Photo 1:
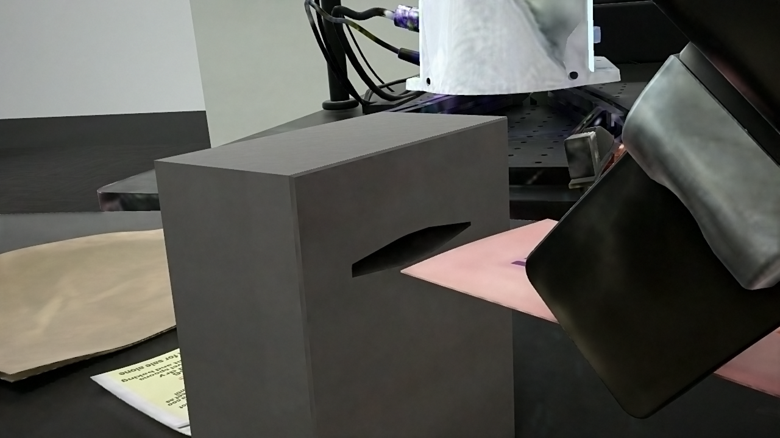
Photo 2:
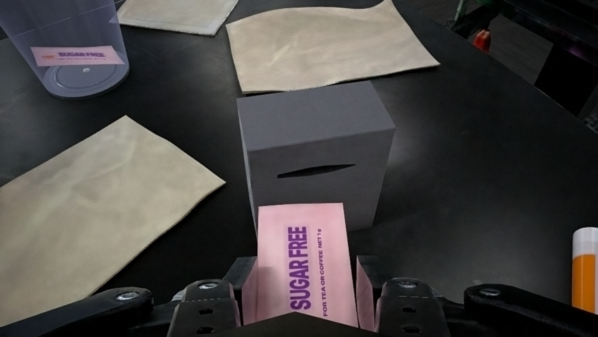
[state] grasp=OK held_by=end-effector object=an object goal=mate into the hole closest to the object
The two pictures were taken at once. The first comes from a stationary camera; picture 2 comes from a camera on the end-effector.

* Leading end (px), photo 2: (300, 204)

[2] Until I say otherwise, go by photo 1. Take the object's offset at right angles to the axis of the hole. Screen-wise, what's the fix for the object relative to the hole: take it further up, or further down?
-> Take it further down on the screen.

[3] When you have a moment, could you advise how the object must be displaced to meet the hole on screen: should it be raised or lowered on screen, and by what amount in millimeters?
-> Lowered, 2.4 mm
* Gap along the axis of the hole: 22.8 mm
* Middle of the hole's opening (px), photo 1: (416, 245)
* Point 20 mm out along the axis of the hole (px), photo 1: (507, 260)
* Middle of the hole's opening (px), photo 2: (317, 170)
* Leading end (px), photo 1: (479, 241)
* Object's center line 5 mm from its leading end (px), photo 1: (502, 248)
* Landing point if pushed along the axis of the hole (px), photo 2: (289, 164)
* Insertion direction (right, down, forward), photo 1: [-0.78, -0.11, 0.61]

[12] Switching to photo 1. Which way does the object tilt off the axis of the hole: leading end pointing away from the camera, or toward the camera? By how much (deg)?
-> Away, 9°

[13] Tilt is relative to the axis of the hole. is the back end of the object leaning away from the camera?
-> no
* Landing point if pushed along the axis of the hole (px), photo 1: (370, 225)

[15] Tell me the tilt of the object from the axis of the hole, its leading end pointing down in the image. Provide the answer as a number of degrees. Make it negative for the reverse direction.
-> -6

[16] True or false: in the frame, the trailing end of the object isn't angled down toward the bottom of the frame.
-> False
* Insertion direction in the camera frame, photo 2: [-0.22, -0.73, 0.65]

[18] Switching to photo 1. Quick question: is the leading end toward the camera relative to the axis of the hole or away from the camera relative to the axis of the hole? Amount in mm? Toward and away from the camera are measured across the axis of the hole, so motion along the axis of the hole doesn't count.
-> Toward, 14.9 mm

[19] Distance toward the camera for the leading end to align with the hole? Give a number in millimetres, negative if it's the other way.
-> -14.9
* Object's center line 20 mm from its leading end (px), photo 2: (302, 247)

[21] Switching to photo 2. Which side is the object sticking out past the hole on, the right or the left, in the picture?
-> left
